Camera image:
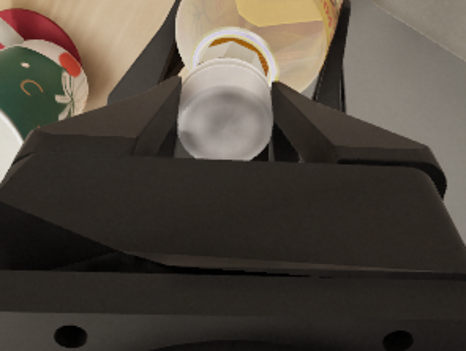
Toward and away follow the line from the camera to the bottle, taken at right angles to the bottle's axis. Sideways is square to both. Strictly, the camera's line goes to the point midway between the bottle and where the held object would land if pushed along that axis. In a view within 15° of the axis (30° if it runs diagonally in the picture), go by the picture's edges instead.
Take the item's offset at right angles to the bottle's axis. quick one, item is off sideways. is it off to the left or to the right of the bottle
to the right

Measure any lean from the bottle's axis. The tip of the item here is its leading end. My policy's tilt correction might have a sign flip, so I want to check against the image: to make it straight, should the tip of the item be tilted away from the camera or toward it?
The tip should be tilted toward the camera.

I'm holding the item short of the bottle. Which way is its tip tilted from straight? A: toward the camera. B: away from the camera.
B

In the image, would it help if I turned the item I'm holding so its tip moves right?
Yes
